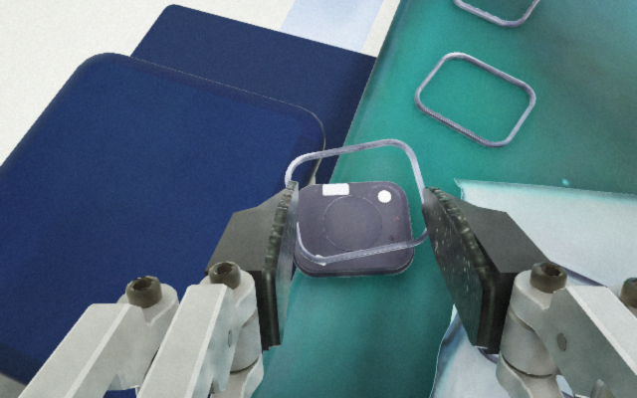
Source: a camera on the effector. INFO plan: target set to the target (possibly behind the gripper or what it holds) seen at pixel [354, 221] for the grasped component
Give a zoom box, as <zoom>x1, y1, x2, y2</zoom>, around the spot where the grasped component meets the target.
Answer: <zoom>240, 110, 490, 360</zoom>
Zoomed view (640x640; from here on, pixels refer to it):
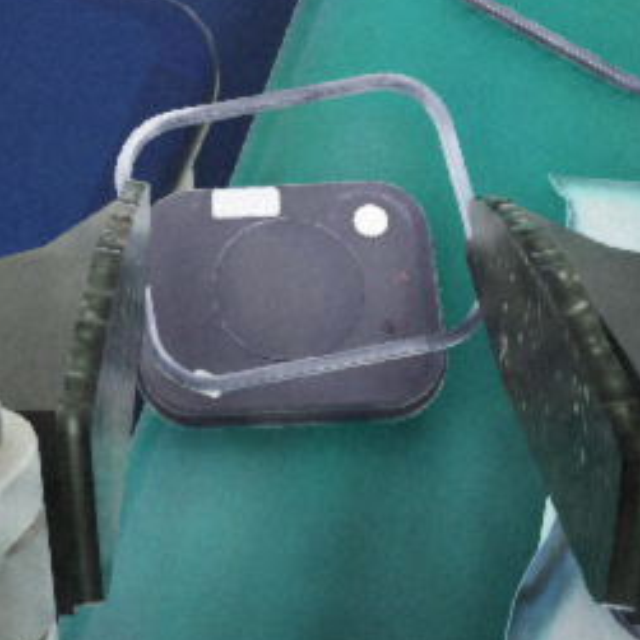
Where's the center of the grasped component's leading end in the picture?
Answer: [300, 228]
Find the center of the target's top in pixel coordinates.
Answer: [292, 285]
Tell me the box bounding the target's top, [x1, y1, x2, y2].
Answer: [150, 183, 440, 397]
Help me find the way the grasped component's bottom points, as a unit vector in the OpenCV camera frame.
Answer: [0.03, 0.30, 0.95]
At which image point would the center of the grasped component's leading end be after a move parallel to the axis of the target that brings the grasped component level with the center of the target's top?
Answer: [296, 264]
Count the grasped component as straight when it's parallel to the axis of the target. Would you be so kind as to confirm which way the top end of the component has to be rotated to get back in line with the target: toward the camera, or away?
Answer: Away
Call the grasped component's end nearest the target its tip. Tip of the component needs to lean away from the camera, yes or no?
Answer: No
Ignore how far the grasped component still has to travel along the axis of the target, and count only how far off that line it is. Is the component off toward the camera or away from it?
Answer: away
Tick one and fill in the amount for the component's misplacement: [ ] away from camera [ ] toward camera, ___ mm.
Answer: Away from camera, 3.1 mm
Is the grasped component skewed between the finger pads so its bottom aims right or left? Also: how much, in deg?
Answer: Unclear from this view: probably between 20 deg left and 11 deg right. I'd look again from closer, or from another side.
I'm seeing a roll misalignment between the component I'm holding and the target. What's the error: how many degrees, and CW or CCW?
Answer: 11° CCW
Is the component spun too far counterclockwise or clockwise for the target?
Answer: Counterclockwise
